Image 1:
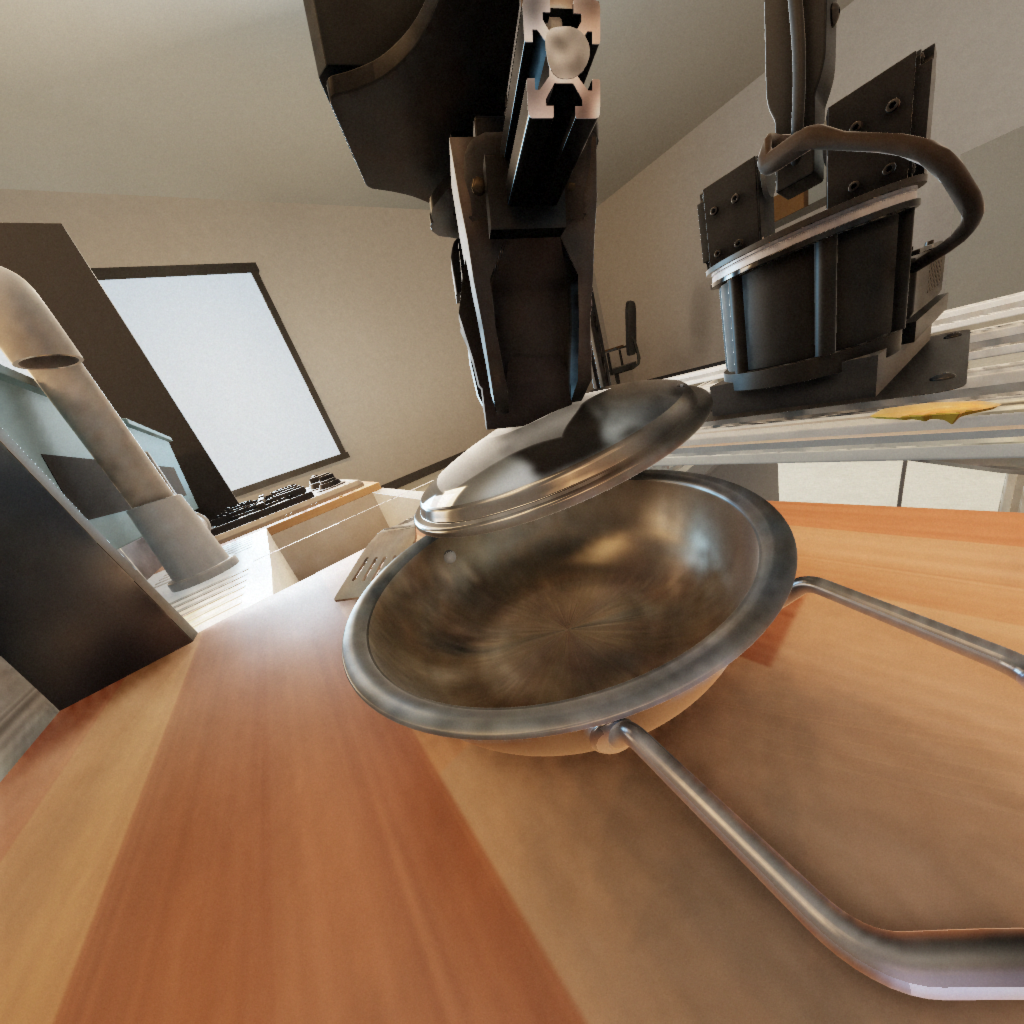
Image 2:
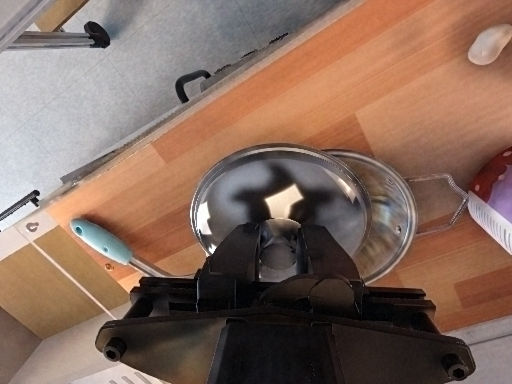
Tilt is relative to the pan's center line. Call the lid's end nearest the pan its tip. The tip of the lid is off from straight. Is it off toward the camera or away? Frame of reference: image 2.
toward
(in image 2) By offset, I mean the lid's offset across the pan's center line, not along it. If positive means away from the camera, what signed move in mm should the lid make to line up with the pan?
+16.7 mm
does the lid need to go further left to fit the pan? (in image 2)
no
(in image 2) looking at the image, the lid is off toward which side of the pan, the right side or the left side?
the left side
